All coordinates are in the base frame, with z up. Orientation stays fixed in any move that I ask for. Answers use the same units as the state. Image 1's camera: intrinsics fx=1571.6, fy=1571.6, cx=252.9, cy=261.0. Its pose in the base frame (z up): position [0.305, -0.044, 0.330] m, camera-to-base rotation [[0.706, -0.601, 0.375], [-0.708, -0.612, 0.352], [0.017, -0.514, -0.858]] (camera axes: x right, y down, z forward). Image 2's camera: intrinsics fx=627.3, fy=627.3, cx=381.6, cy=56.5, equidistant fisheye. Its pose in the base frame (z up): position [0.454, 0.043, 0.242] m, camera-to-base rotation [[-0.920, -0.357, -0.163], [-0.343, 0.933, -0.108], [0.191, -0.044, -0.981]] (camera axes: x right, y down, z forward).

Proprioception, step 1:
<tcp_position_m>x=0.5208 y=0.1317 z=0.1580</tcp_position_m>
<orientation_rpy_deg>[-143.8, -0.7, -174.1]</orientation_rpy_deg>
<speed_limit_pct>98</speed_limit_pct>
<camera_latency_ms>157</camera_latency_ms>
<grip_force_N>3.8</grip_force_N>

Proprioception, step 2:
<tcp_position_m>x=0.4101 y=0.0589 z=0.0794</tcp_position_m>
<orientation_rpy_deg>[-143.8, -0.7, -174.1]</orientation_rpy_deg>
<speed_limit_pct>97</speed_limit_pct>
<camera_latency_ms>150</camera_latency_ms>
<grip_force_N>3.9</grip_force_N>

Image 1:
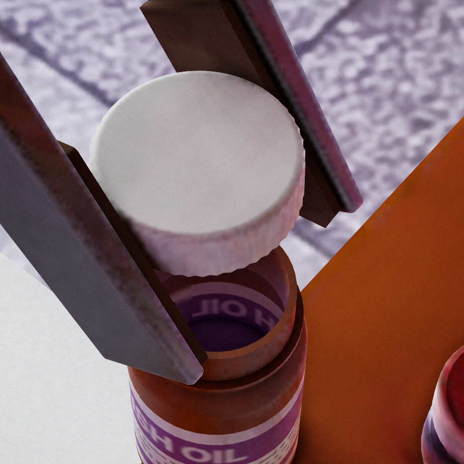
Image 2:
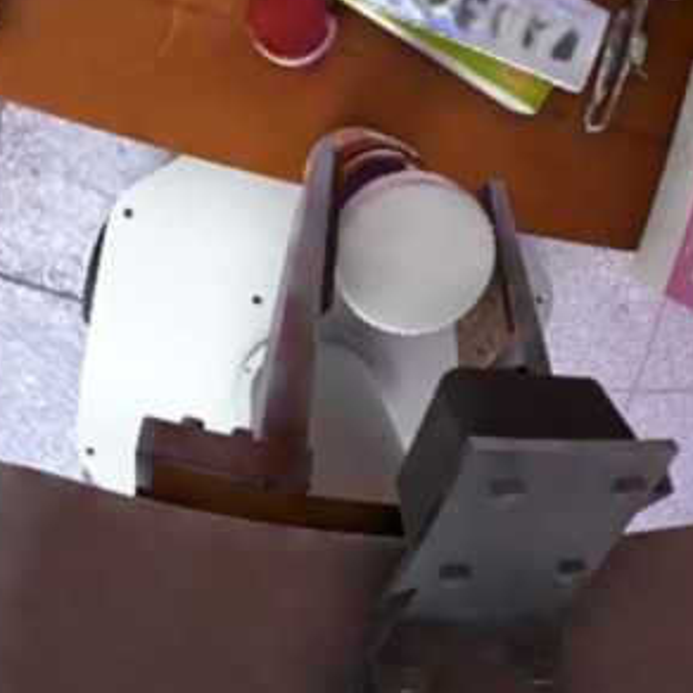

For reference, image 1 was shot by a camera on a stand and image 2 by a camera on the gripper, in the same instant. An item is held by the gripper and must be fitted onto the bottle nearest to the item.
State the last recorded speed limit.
97%
